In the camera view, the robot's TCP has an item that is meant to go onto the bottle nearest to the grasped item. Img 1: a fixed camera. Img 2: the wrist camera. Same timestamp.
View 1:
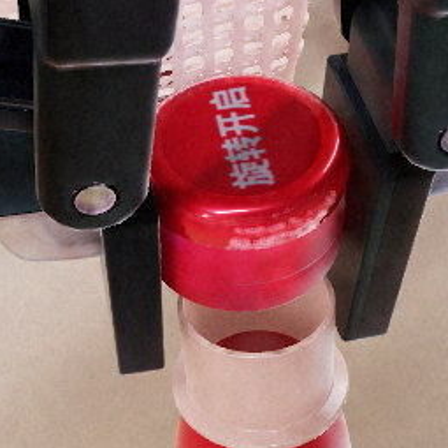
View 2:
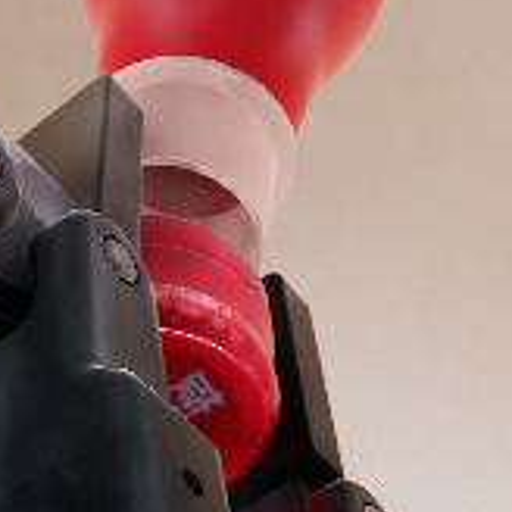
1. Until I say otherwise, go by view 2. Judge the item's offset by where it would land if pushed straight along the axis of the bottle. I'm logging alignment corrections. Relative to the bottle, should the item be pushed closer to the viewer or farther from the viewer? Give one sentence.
It should be pushed closer to the viewer.
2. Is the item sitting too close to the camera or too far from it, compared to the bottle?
Too far
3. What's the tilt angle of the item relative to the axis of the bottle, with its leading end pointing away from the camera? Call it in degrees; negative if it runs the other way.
9
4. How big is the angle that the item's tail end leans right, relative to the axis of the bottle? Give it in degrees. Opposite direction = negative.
7
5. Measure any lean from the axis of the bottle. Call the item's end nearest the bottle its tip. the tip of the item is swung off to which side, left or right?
left
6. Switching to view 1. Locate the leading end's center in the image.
[239, 233]
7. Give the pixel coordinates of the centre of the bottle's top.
[255, 298]
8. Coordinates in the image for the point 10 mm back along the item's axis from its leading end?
[240, 185]
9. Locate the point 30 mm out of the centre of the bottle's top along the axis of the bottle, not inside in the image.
[249, 128]
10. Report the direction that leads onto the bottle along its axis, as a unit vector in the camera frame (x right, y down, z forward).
[0.11, 0.75, 0.65]
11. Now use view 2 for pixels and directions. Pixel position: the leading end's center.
[145, 317]
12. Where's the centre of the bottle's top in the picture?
[166, 239]
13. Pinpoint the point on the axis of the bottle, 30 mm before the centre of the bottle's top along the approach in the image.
[123, 420]
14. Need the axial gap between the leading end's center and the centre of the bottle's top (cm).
1.1
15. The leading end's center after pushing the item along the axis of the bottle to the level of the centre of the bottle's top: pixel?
[160, 255]
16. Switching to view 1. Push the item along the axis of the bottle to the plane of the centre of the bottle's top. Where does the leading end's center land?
[242, 290]
